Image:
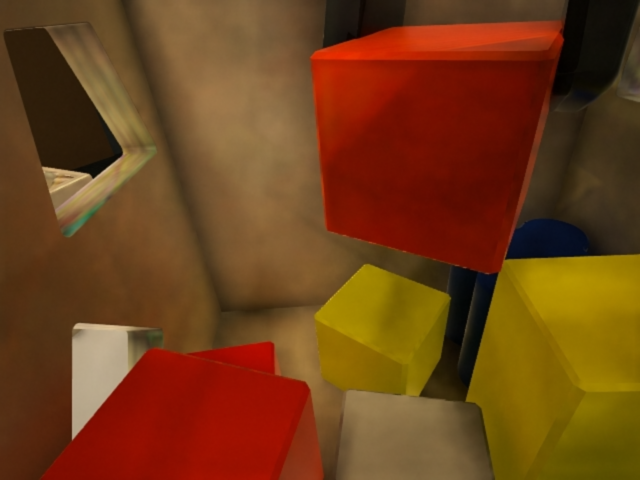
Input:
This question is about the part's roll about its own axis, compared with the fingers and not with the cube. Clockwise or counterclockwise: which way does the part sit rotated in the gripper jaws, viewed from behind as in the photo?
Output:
Clockwise
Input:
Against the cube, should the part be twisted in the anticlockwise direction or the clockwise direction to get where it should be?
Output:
clockwise
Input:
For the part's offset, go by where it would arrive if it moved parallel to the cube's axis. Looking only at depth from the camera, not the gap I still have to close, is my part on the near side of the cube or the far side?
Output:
It's on the near side.
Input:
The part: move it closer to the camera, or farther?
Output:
Farther
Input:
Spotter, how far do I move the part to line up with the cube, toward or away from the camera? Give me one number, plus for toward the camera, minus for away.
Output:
-15.2 mm
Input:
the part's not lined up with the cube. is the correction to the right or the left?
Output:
to the left
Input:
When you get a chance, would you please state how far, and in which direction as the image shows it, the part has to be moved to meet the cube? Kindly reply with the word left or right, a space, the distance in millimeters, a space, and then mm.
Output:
left 8.7 mm
